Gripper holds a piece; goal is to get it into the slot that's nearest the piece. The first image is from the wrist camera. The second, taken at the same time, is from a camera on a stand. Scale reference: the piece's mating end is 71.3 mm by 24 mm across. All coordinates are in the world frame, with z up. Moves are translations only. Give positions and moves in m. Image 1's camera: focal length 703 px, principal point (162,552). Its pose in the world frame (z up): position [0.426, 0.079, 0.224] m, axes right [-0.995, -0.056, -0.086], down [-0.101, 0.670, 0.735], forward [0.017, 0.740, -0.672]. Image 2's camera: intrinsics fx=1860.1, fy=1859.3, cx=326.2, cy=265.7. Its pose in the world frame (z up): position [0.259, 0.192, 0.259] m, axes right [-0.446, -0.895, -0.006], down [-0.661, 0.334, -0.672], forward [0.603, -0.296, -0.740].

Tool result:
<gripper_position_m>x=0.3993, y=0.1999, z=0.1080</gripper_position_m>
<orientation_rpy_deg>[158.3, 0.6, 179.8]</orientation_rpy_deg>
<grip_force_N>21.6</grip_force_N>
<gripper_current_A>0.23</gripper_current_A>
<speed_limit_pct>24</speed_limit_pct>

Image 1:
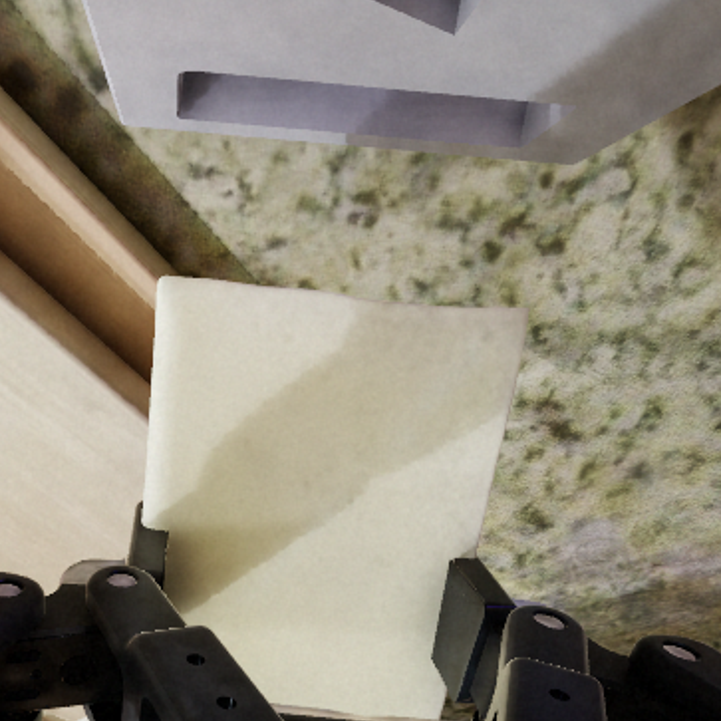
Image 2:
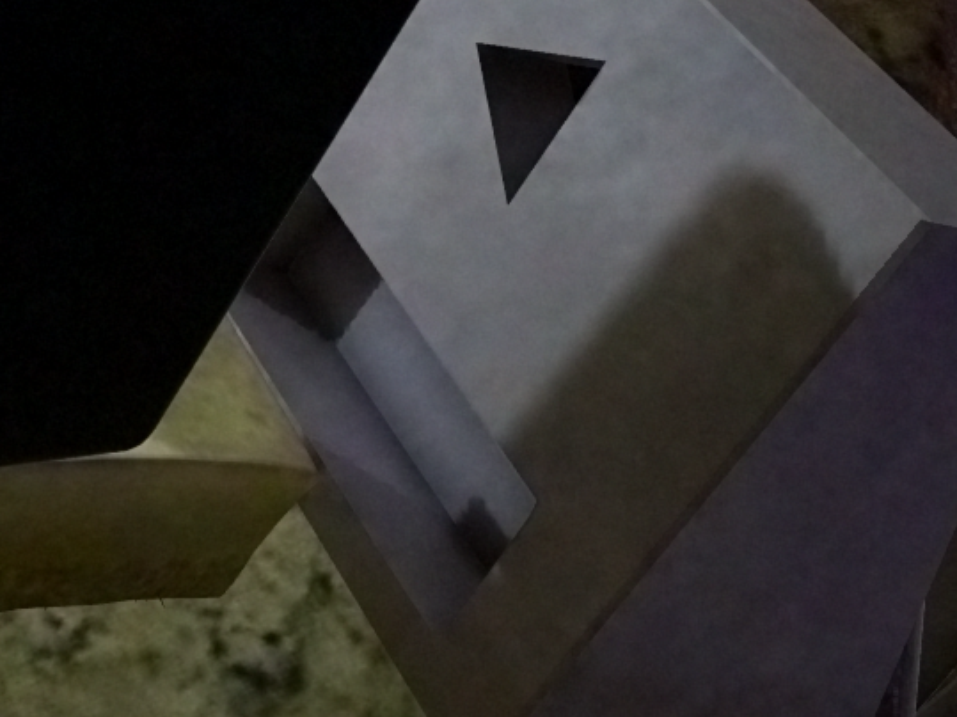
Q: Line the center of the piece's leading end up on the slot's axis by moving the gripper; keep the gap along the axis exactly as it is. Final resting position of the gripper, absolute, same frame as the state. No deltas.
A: x=0.3983, y=0.2026, z=0.1038
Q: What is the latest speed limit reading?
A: 24%
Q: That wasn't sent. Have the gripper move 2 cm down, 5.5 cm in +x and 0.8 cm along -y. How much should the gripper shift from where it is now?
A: x=0.0550, y=-0.0080, z=-0.0200
